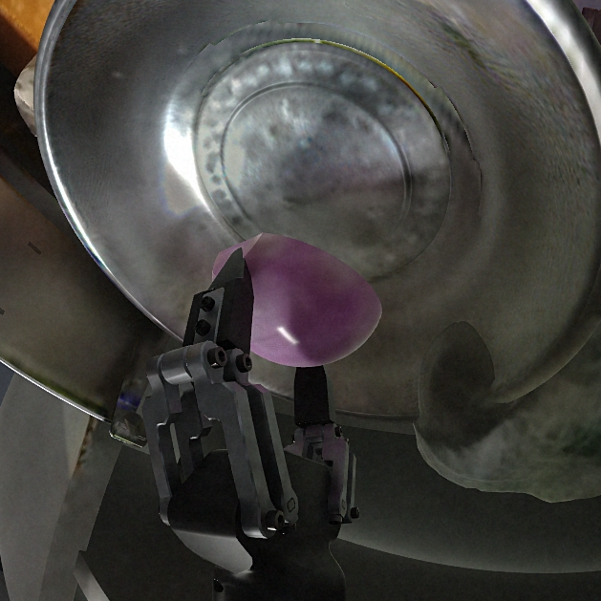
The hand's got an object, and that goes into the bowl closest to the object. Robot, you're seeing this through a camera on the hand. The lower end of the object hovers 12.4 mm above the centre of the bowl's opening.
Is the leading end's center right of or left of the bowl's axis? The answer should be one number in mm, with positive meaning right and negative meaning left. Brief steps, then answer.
Leading end at (295, 290), bowl at (245, 237)
Gap along the axis ≈ 12.4 mm
Pushed straight in, it lands at (302, 272)
Its miss has a component of 66.5 px right
Scale that way ≈ 1.86 px/mm
Offset = 66.5 / 1.86 = 35.8 mm
Final answer: +35.8
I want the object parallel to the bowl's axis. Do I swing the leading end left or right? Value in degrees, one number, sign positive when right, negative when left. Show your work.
Leading end at (295, 290)
30 mm back along its center line: (269, 339)
If it were straight, that would be at (276, 340)
The difference has a component of 6.1 px left
At about 2.03 px/mm, that's 6.1 / 2.03 = 3.0 mm
Its back end leans asin(3.0 / 30) = 6° that way, so its leading end points right
Final answer: -6
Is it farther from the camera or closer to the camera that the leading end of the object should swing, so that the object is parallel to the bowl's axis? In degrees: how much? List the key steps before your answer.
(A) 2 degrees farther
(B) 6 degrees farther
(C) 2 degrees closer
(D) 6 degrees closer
Leading end at (295, 290)
30 mm back along its center line: (269, 339)
If it were straight, that would be at (276, 340)
The difference has a component of 2.3 px farther from the camera
At about 0.75 px/mm, that's 2.3 / 0.75 = 3.1 mm
Its back end leans asin(3.1 / 30) = 6° that way, so its leading end points closer to the camera
Final answer: B
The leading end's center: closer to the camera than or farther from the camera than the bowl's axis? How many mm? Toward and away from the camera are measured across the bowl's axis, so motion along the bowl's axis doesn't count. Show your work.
Leading end at (295, 290), bowl at (245, 237)
Gap along the axis ≈ 12.4 mm
Pushed straight in, it lands at (302, 272)
Its miss has a component of 8.6 px farther from the camera
Scale that way ≈ 1.08 px/mm
Offset = 8.6 / 1.08 = 8.0 mm
Final answer: Farther, 8.0 mm
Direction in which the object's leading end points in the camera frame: [0.42, -0.82, 0.39]
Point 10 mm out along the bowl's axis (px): (237, 251)
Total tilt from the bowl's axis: 8 degrees
